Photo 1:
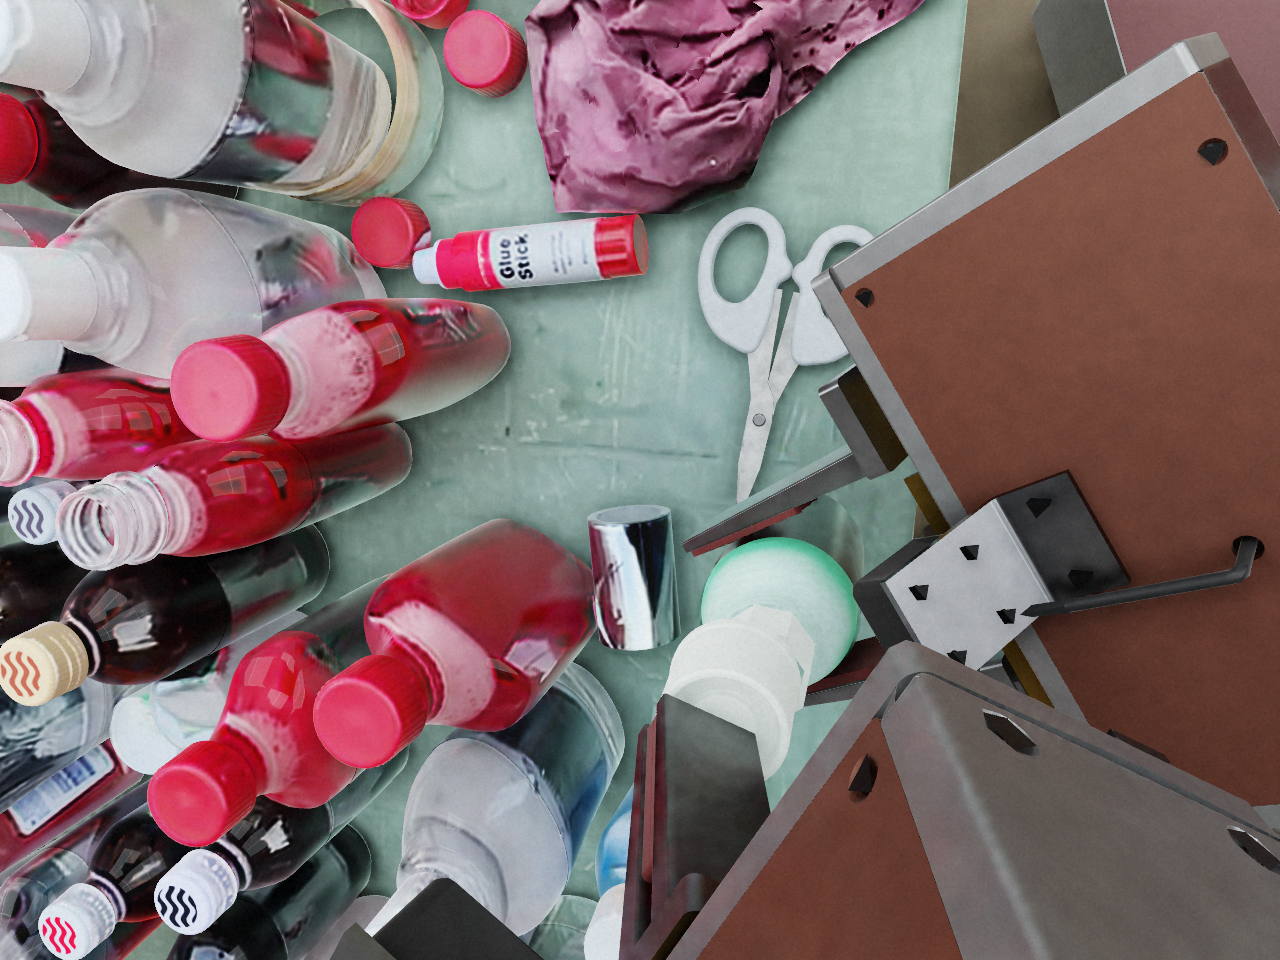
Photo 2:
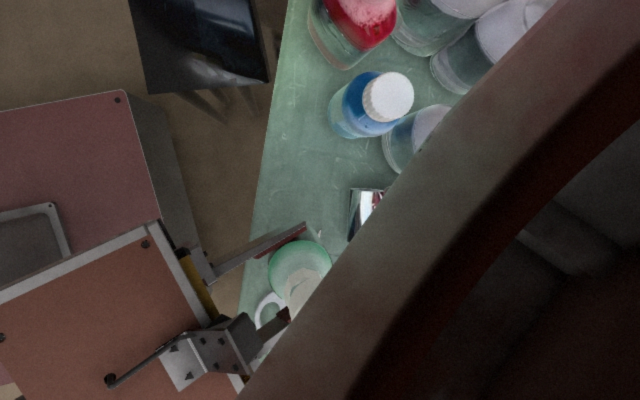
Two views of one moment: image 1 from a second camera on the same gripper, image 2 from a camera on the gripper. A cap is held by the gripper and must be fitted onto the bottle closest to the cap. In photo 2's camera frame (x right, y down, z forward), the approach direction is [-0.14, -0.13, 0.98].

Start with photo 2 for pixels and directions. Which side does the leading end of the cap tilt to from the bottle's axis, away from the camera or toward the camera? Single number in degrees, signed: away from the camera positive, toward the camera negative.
+3.9

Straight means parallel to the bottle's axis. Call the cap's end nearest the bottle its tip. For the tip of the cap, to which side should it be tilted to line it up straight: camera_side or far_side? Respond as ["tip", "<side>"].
["tip", "camera_side"]

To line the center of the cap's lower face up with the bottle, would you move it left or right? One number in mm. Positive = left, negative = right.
+4

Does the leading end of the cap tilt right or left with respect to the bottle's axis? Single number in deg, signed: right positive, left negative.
+0.3

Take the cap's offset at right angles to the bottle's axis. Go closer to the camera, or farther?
Closer.

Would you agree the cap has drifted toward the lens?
No
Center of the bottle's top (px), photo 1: [757, 677]
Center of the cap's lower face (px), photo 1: [735, 676]
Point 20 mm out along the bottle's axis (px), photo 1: [746, 713]
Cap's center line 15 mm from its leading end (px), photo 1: [727, 706]
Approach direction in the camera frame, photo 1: [0.25, -0.20, 0.95]
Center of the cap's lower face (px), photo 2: [316, 304]
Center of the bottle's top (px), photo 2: [307, 299]
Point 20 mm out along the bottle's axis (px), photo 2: [311, 315]
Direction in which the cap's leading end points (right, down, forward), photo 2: [-0.12, -0.06, 0.99]
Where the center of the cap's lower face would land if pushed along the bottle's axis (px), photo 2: [315, 301]
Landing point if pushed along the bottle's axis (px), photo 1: [737, 670]
